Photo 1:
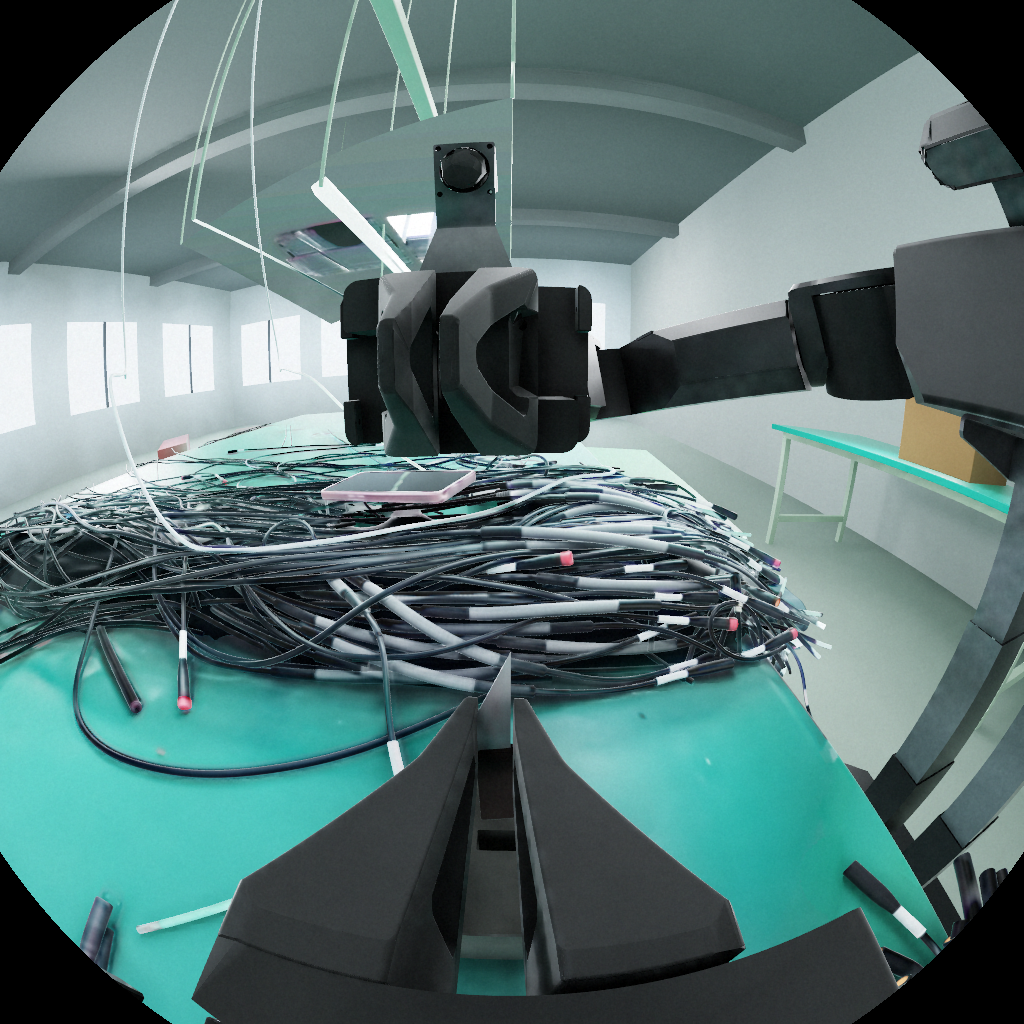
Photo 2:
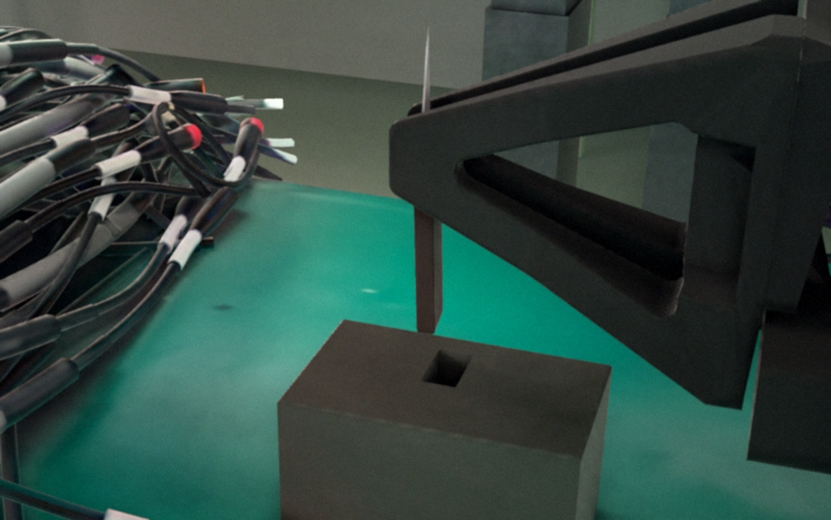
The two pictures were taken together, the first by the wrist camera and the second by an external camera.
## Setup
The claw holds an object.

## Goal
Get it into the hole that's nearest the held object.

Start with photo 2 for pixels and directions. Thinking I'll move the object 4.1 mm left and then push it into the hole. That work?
No. That move goes the wrong way. Tilt the object's rear end 3° right, pivoting on its leading end. Turn it 6° clockwise, as seen from its rear end. Shift the object 4.1 mm right. Then slide it straight in.
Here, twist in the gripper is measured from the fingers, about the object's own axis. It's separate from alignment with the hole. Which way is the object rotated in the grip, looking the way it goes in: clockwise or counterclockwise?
counterclockwise
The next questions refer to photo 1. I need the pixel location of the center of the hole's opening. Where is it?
[499, 840]
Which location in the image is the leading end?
[498, 815]
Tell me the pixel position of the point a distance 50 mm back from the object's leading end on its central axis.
[494, 700]
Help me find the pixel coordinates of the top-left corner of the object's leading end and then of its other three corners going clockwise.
[480, 811], [514, 809], [515, 819], [481, 821]
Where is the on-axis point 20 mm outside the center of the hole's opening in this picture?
[499, 810]
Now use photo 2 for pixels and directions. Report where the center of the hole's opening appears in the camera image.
[447, 367]
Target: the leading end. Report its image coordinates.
[430, 325]
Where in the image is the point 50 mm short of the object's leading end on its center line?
[425, 100]
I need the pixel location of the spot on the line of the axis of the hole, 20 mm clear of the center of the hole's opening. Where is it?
[450, 285]
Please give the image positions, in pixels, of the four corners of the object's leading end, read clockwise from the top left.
[425, 313], [443, 314], [434, 337], [416, 336]
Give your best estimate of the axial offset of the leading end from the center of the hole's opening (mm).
10.0 mm
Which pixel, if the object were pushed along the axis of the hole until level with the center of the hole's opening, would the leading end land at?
[428, 365]
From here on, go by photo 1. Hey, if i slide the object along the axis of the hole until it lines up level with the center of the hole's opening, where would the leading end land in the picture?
[498, 830]
